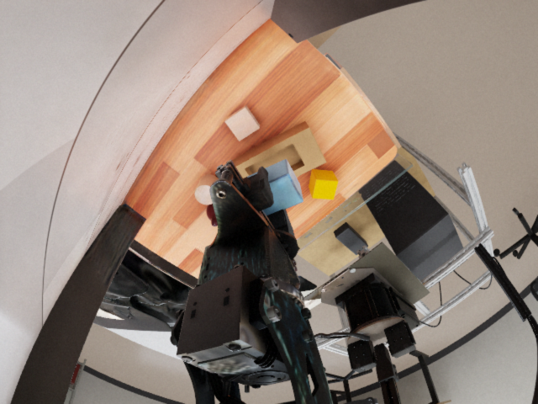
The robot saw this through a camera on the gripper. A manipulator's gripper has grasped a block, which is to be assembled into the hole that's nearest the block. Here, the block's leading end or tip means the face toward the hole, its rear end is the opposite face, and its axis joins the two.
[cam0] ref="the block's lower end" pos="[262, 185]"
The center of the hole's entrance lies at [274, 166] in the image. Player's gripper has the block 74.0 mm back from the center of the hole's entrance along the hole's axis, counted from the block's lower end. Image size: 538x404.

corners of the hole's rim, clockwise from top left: [244, 168], [292, 143], [304, 165], [258, 189]
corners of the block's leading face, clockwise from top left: [224, 186], [286, 157], [300, 184], [240, 210]
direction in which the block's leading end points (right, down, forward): [0.00, -0.55, 0.84]
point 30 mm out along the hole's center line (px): [276, 178]
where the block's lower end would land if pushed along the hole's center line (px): [261, 154]
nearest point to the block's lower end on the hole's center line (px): [278, 200]
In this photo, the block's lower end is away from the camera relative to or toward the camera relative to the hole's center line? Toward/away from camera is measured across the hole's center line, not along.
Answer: toward
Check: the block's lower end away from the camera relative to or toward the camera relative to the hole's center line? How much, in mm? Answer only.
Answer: toward, 16.9 mm
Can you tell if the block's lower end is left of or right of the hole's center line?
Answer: left
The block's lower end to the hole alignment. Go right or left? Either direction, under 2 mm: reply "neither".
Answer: right
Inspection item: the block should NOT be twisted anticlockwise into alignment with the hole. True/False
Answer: False
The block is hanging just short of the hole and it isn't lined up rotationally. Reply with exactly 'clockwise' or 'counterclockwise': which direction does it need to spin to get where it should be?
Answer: counterclockwise
